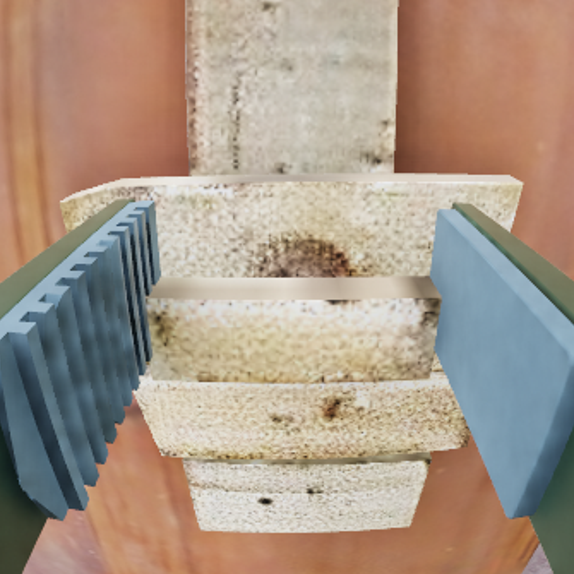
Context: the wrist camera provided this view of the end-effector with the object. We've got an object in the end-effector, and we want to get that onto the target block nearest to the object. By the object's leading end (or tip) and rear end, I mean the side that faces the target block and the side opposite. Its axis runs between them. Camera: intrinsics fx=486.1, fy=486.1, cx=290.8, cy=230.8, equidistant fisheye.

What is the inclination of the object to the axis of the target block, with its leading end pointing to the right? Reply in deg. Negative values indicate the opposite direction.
0.2
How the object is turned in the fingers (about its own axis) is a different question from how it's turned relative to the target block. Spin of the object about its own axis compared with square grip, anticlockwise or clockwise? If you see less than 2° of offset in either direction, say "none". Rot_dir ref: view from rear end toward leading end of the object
none
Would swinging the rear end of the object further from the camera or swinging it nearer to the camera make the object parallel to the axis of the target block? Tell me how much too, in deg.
Nearer, 0.9°
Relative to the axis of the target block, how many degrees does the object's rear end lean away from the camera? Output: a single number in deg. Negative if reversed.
0.9
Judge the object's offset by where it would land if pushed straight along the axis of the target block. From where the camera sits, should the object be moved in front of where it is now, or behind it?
behind
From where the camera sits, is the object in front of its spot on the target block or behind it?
in front
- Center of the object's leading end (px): (291, 318)
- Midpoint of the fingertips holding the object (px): (292, 269)
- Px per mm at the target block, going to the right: 4.4
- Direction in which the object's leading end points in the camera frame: [0.00, -0.33, 0.94]
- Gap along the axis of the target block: 23.0 mm
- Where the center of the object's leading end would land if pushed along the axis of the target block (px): (291, 268)
